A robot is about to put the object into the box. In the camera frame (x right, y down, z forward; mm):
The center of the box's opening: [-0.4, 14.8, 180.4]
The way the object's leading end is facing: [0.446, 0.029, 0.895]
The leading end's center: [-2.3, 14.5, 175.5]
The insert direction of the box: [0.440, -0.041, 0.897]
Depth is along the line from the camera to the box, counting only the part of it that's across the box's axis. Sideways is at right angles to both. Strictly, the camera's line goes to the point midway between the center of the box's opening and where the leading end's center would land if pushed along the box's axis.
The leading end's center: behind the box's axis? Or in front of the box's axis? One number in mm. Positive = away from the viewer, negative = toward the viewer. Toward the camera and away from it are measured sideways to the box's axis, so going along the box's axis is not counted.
-0.5
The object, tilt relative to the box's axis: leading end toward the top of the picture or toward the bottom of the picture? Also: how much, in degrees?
down, 4.0 degrees
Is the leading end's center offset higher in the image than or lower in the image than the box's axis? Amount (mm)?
higher, 0.4 mm
